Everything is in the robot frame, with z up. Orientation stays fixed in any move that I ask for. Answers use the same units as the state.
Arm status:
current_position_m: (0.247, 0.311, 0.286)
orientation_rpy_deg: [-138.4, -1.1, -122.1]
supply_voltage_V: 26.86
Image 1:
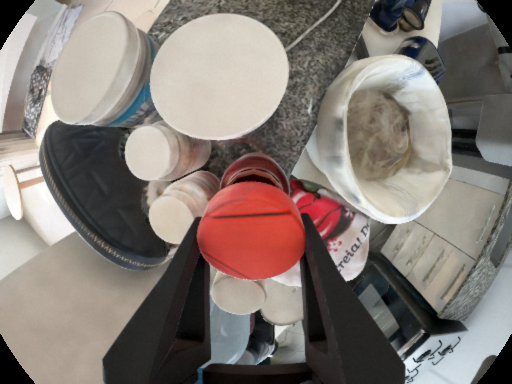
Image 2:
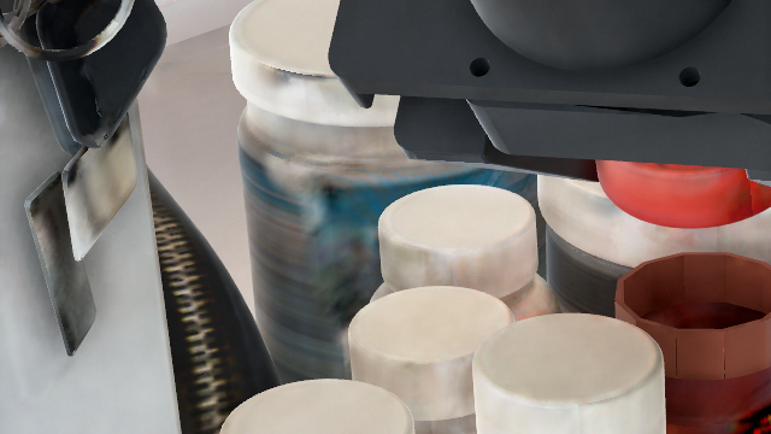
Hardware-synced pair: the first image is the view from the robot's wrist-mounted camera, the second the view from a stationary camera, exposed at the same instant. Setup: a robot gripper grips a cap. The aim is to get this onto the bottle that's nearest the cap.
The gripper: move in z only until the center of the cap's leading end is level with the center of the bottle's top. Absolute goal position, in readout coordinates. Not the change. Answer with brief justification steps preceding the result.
Now at (0.247, 0.311, 0.286)
Move by (0.000, 0.000, -0.032)
x: 0.247 + 0.000 = 0.247
y: 0.311 + 0.000 = 0.311
z: 0.286 - 0.032 = 0.254
So: (0.247, 0.311, 0.254)
